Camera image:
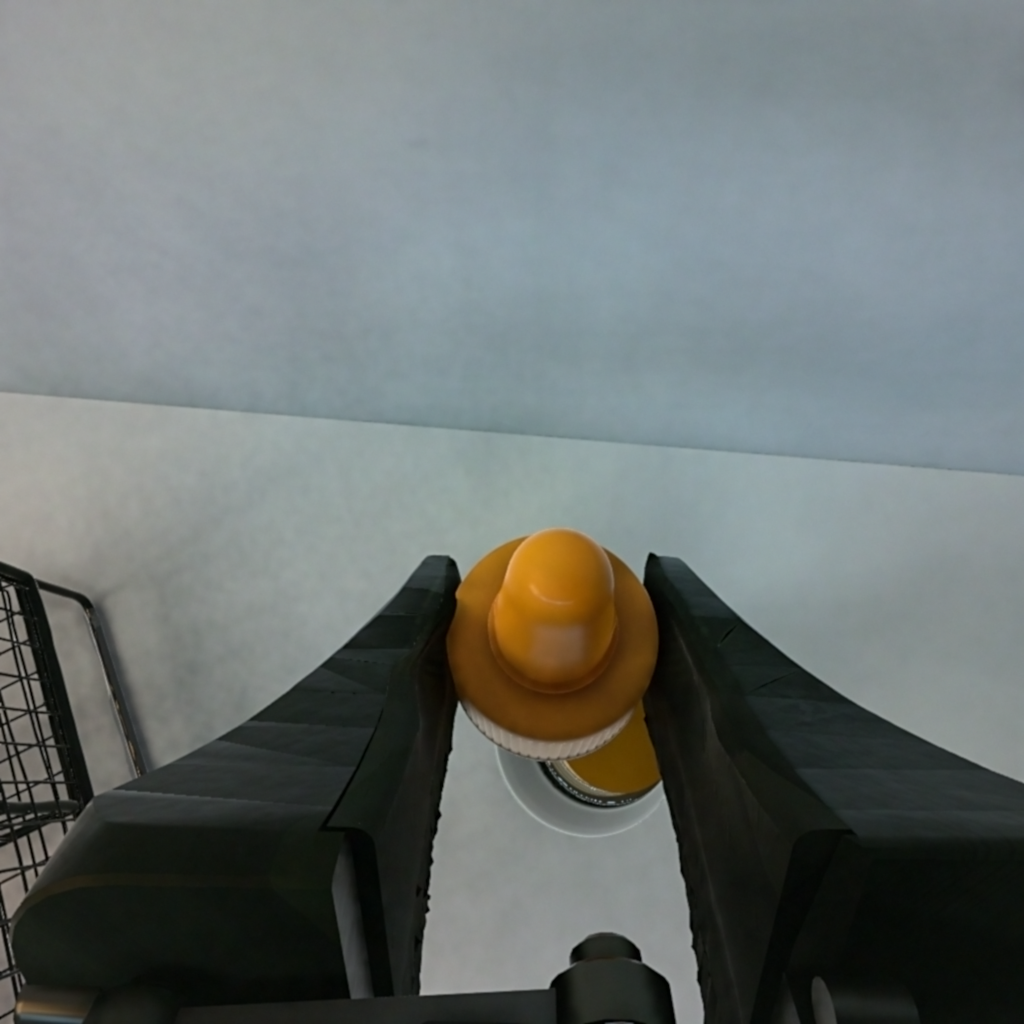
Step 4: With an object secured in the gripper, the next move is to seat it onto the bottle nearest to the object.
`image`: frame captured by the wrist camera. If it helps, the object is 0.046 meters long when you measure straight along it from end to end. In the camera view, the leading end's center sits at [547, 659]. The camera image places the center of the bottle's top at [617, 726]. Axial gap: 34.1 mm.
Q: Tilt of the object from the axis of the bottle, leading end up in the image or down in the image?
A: down

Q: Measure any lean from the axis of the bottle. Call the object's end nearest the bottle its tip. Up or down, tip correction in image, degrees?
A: Up 5°

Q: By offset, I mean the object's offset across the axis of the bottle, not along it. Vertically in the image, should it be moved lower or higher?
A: Lower

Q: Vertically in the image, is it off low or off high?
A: High
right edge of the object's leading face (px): [644, 659]
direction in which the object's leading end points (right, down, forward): [0.01, 0.40, 0.92]
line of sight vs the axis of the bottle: 8°
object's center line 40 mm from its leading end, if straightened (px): [561, 615]
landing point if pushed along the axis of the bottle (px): [541, 679]
